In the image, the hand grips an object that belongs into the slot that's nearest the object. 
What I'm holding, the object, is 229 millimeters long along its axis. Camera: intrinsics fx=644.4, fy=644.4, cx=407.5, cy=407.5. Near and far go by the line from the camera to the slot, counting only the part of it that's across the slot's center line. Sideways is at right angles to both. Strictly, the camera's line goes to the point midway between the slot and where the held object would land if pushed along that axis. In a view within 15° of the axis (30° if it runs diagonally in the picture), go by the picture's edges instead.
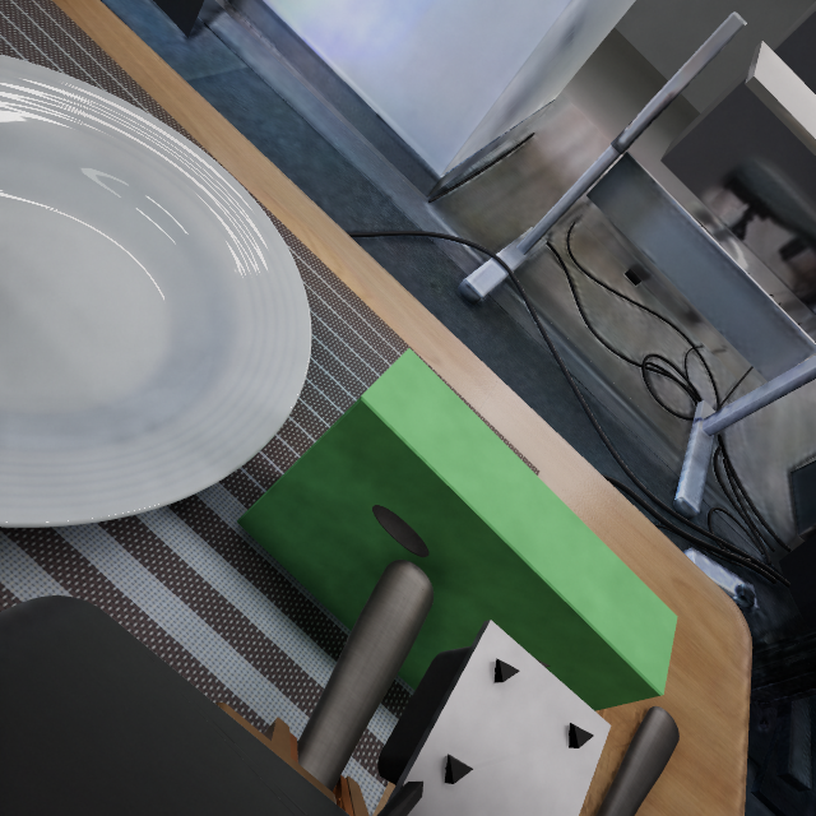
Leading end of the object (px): (418, 568)
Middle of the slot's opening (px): (400, 531)
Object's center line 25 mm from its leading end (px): (387, 627)
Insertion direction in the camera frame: [0.44, -0.51, 0.74]
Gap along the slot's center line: 3.7 mm
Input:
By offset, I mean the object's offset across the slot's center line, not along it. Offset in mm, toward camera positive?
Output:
-6.3 mm
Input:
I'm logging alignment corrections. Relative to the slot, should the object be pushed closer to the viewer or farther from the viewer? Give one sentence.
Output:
It should be pushed closer to the viewer.
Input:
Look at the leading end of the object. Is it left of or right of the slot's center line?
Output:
Right
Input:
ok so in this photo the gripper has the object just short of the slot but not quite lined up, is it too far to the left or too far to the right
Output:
too far to the right
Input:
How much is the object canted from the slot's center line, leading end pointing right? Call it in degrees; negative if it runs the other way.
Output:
-3
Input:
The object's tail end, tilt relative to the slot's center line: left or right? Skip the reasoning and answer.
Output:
Right
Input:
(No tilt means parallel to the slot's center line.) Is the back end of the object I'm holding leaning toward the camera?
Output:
Yes.
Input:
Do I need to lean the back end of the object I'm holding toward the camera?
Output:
No.
